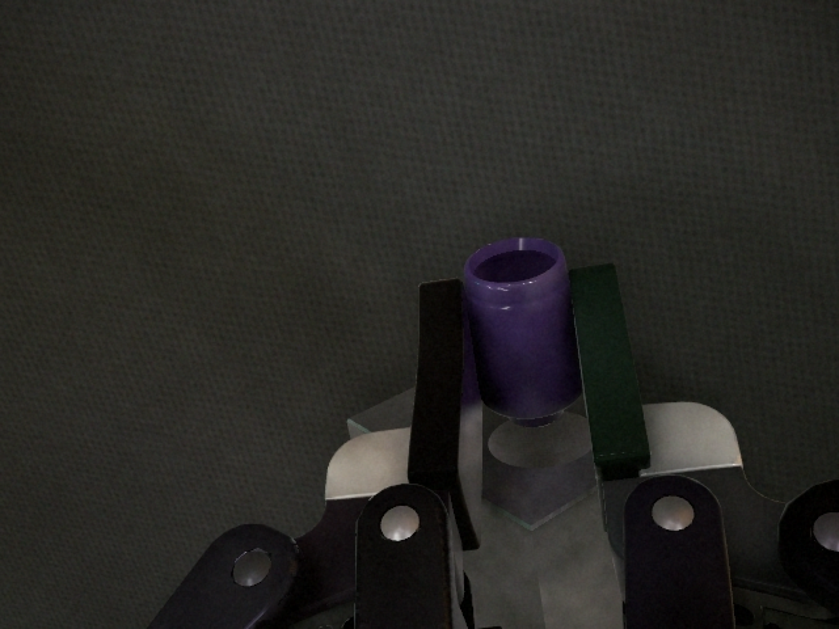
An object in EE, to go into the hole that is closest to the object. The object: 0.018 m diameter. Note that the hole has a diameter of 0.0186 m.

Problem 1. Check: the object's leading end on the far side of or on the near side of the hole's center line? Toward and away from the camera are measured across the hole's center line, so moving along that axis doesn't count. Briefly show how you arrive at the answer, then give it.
Leading end at (535, 411), hole at (542, 437)
Gap along the axis ≈ 3.7 mm
Pushed straight in, it lands at (538, 430)
Its miss has a component of 8.3 px to the far side
Scale that way ≈ 2.98 px/mm
Offset = 8.3 / 2.98 = 2.8 mm
So: far side
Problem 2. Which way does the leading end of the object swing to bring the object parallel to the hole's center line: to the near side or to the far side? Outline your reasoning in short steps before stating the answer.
Leading end at (535, 411)
20 mm back along its center line: (521, 312)
If it were straight, that would be at (520, 303)
The difference has a component of 7.3 px to the near side
At about 2.38 px/mm, that's 7.3 / 2.38 = 3.1 mm
Its rear end leans asin(3.1 / 20) = 9° that way, so its leading end points to the far side
So: near side
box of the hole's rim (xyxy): [488, 410, 598, 467]
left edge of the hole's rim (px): (488, 444)
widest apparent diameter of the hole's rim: 111 px
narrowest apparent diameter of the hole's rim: 56 px
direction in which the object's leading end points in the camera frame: [0.18, 0.84, 0.51]
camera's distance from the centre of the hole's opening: 16.2 cm
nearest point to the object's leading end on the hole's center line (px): (540, 419)
